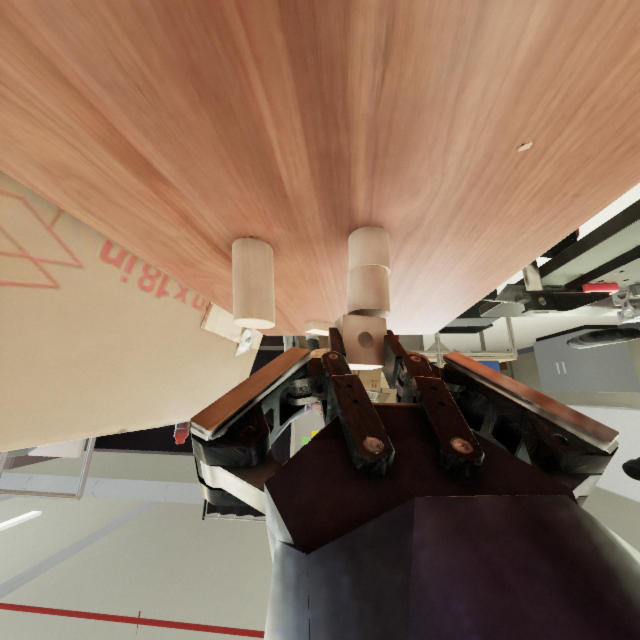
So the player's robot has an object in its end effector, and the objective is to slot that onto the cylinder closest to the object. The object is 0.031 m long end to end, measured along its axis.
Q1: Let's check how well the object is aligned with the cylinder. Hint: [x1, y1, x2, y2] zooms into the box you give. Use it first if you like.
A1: [290, 280, 410, 400]
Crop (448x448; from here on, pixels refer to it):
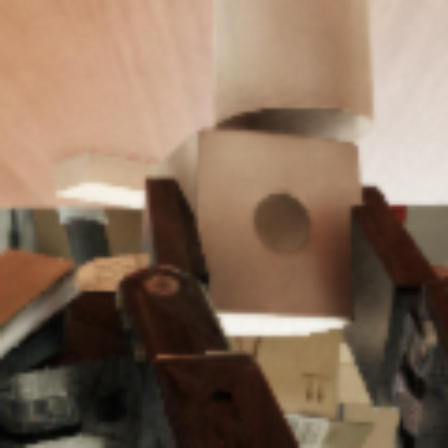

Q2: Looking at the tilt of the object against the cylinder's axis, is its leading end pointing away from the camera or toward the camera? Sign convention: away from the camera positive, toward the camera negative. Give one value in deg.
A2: 1

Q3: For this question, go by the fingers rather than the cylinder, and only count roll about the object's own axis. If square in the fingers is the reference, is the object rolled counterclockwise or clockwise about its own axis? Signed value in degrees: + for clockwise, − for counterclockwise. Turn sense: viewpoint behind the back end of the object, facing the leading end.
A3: 11

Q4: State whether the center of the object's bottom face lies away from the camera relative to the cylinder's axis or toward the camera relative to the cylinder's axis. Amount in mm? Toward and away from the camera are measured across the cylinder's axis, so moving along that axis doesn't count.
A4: Unclear from this view: somewhere between 4.0 mm toward and 6.0 mm away. I'd look again from closer, or from another side.

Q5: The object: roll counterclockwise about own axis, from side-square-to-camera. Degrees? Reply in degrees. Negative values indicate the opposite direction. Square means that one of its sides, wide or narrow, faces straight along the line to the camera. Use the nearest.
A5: -21

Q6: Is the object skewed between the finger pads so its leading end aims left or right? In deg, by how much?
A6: 0 degrees

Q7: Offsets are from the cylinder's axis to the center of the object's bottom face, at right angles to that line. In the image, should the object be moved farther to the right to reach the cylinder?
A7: Yes

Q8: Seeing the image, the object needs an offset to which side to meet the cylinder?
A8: The right
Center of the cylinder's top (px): (292, 132)
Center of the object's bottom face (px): (249, 155)
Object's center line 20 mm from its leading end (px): (250, 266)
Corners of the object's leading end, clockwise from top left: (149, 168), (197, 124), (360, 140), (291, 181)
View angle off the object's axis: 74 degrees
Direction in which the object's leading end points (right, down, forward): [0.03, -0.96, 0.28]
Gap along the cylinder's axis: 4.1 mm
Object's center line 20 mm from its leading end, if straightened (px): (251, 266)
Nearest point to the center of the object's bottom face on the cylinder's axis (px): (293, 154)
